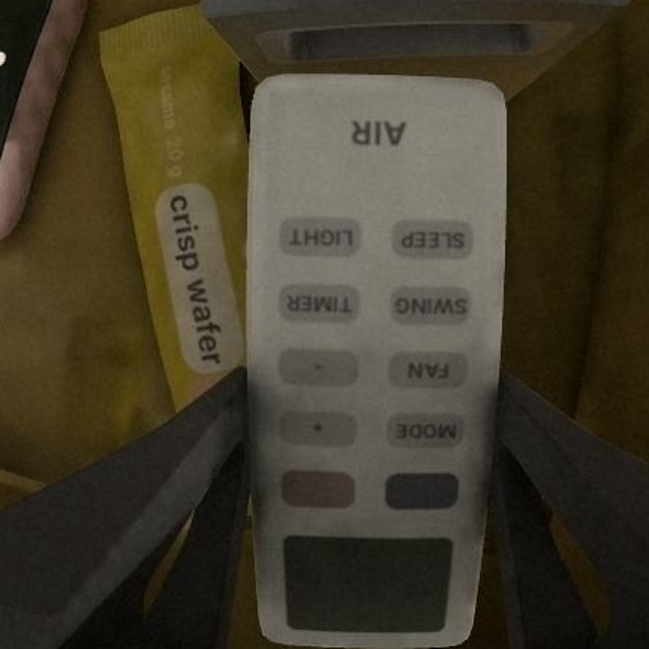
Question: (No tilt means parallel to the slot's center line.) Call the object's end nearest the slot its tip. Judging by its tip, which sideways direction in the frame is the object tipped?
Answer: Right

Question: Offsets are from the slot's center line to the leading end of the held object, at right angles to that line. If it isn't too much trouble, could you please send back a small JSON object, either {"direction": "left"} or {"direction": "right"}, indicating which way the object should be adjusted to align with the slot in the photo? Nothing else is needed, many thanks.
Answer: {"direction": "right"}

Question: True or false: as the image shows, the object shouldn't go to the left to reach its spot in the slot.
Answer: True
